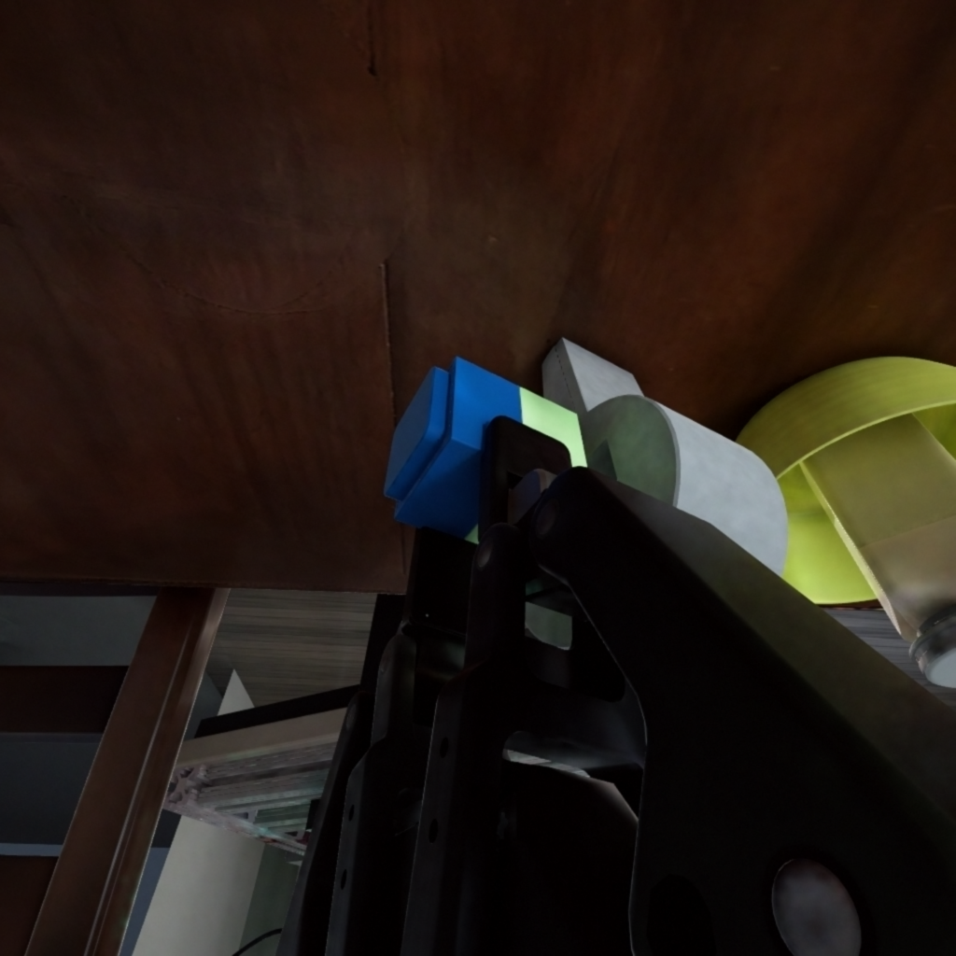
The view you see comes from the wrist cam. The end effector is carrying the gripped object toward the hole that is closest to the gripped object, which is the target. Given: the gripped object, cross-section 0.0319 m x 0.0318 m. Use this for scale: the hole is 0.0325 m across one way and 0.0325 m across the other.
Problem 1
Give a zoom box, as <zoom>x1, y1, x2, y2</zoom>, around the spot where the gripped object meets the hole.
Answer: <zoom>360, 320, 750, 710</zoom>
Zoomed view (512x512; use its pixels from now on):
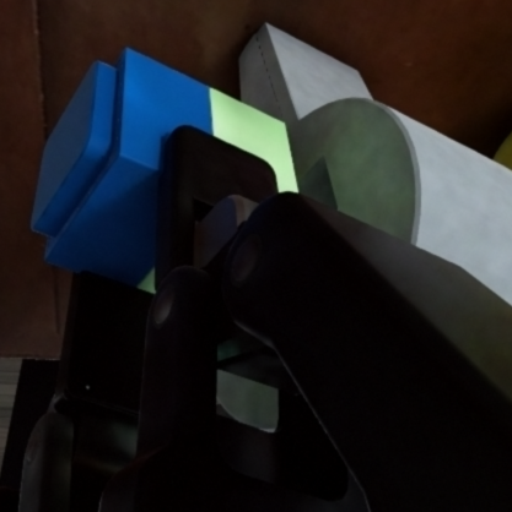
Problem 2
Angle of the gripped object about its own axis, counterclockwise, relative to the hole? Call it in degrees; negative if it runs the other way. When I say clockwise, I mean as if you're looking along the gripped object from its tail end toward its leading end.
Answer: -1
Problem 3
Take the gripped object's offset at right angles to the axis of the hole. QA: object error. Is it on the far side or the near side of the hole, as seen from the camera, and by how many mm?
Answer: Far side, 3 mm
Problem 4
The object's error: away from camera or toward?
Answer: Away from the camera.
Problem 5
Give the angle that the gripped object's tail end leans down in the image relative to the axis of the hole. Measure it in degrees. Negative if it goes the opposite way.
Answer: 0
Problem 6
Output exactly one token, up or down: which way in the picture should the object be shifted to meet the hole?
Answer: down
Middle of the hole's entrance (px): [288, 254]
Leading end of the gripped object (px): [248, 220]
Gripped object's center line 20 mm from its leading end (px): [167, 187]
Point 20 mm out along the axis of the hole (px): [209, 222]
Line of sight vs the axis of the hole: 59 degrees
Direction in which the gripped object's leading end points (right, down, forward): [0.87, 0.34, 0.35]
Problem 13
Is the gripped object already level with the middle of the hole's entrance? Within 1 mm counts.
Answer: No
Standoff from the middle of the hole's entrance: 10 mm
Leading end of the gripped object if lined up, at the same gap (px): [247, 238]
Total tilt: 1 degree
